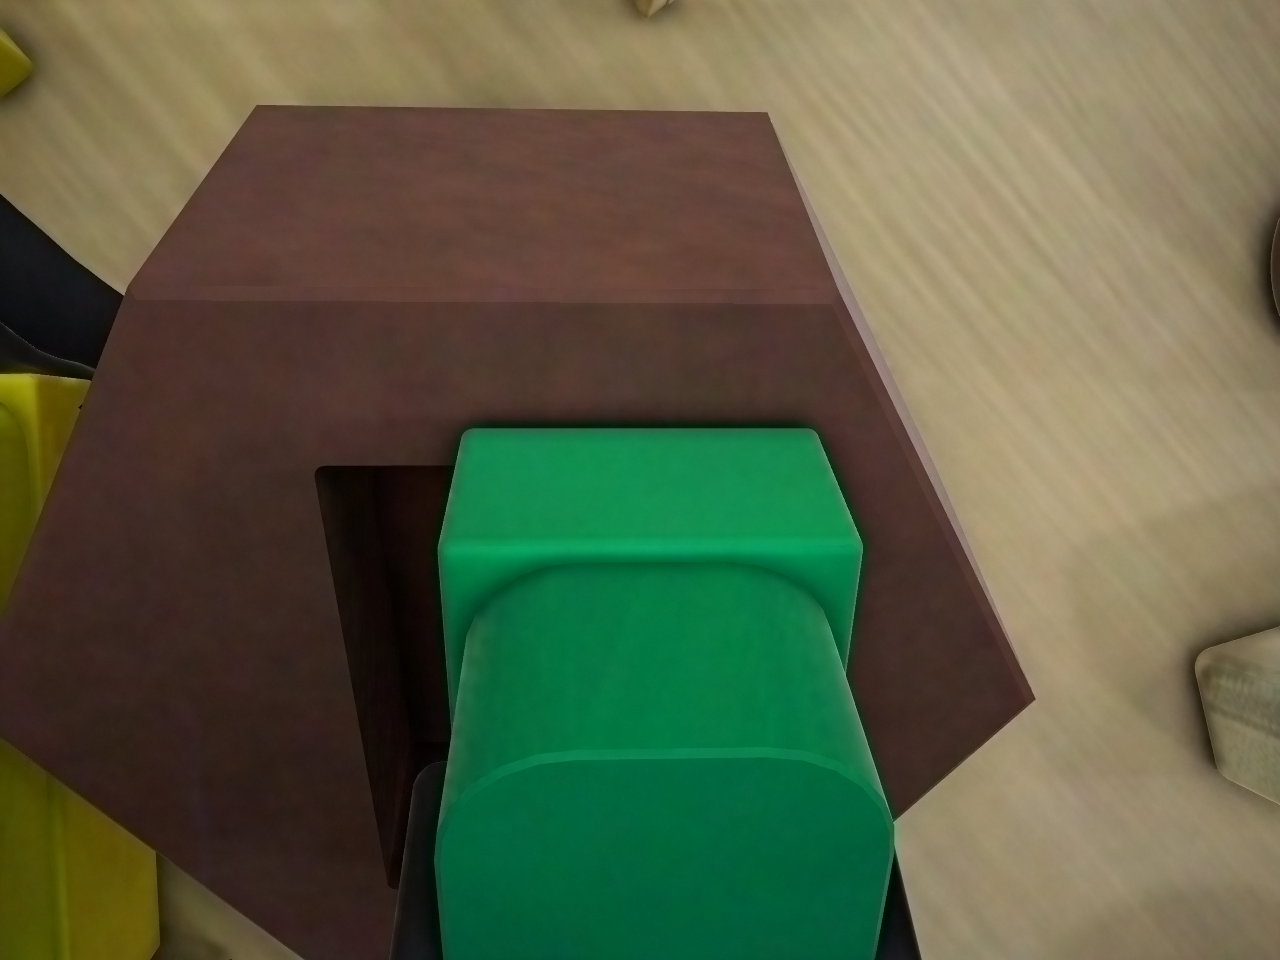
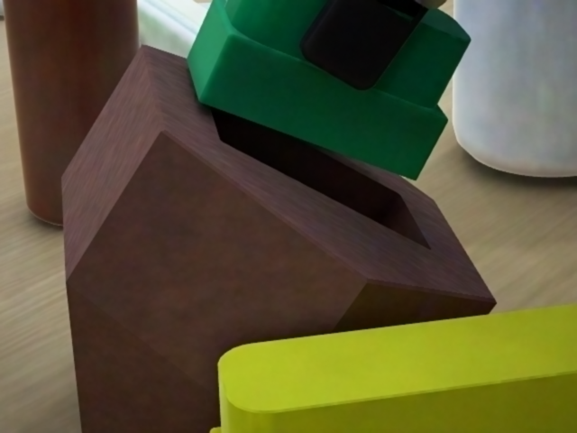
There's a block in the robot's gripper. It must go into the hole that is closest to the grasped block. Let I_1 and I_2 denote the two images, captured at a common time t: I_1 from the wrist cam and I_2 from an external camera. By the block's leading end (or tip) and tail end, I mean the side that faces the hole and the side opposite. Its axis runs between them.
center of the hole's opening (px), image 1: [512, 709]
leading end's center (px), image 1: [634, 711]
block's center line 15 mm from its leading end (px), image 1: [641, 823]
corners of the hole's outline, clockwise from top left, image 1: [312, 465], [681, 464], [655, 884], [388, 889]
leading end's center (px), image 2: [300, 119]
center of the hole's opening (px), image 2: [317, 169]
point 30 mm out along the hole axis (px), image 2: [382, 75]
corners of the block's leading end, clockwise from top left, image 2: [186, 57], [388, 134], [417, 181], [199, 101]
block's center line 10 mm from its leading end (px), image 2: [316, 86]
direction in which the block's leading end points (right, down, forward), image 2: [-0.42, 0.83, 0.36]
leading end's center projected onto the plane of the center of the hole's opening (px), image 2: [287, 138]
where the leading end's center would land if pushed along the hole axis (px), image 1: [632, 664]

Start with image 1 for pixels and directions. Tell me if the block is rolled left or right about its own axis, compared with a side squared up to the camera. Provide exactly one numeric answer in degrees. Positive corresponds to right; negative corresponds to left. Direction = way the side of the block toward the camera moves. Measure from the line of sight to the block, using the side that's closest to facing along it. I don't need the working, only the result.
4

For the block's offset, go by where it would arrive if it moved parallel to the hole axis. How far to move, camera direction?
6.9 mm away from the camera.

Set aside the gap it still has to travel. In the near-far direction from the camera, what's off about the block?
It's too near the camera.

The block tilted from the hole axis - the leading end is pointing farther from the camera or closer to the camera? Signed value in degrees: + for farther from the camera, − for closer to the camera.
8

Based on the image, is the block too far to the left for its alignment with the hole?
No

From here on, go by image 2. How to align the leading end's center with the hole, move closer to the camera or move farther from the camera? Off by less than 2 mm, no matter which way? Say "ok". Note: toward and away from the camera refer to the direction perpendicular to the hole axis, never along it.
closer

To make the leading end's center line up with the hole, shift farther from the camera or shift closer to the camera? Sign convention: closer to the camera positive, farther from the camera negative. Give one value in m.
0.0091
